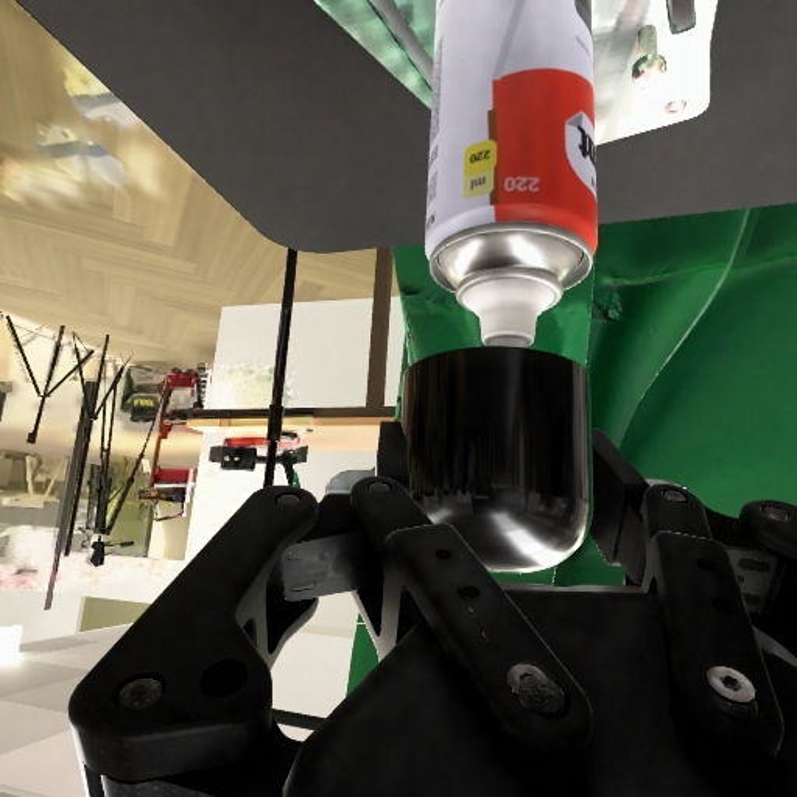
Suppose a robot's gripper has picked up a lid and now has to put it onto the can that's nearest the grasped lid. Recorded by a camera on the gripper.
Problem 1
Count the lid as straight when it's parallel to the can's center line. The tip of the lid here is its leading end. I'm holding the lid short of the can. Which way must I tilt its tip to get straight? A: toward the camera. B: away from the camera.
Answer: A
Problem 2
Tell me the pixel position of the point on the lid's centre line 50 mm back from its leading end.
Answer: (492, 559)
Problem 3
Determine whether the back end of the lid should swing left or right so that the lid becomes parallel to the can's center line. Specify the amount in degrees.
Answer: 0°
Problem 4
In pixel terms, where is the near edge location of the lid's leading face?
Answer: (493, 345)
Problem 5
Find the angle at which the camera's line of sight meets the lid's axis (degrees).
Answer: 70°
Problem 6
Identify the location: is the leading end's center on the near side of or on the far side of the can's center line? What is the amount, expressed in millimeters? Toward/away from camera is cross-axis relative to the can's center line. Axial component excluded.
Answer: near side, 3.6 mm
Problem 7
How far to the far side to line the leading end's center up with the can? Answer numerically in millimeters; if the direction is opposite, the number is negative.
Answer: 3.6
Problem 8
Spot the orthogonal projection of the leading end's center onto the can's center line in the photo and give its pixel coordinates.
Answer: (507, 385)
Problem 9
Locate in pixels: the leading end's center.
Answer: (494, 382)
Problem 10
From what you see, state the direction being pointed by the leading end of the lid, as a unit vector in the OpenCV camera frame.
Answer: [0.06, -0.95, 0.31]
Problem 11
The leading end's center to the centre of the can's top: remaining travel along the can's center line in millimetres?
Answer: 13.2 mm
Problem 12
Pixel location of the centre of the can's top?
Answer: (507, 343)
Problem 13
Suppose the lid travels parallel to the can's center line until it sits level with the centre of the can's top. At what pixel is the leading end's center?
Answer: (494, 339)
